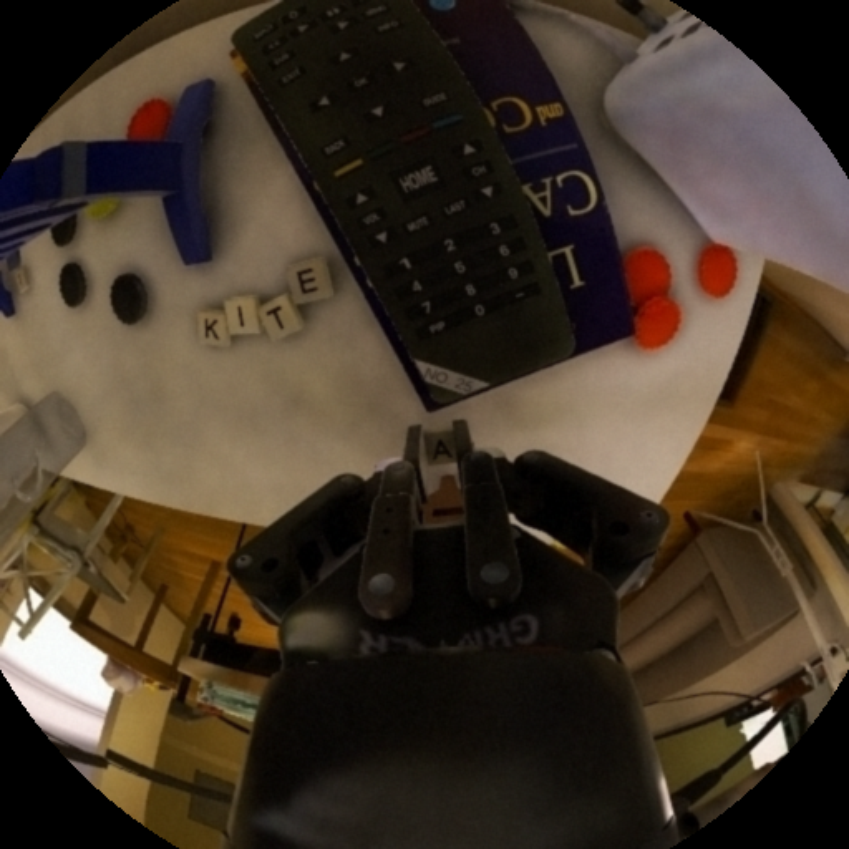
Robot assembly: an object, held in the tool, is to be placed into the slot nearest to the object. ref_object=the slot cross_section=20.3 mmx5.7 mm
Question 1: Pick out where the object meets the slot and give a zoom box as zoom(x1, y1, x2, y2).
zoom(360, 390, 530, 560)
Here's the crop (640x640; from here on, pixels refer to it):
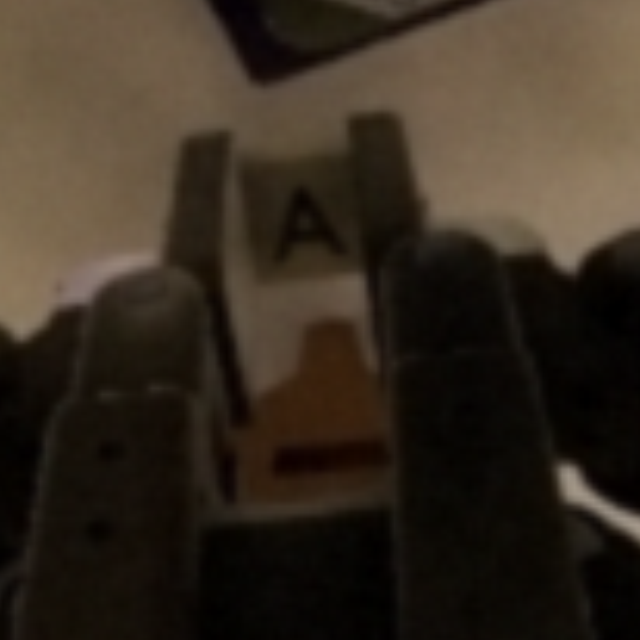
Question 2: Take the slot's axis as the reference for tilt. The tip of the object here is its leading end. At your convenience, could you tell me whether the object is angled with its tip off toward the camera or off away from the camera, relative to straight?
Toward
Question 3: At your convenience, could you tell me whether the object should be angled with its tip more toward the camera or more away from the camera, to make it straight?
Away
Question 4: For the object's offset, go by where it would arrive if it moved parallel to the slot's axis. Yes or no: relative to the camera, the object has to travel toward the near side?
Yes
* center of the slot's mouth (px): (337, 456)
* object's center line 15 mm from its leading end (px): (298, 178)
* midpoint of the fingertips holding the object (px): (300, 188)
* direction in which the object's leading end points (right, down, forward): [0.15, 0.88, 0.45]
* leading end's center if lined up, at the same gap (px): (315, 294)
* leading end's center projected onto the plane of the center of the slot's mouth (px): (334, 435)
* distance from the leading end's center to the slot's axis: 4.4 mm
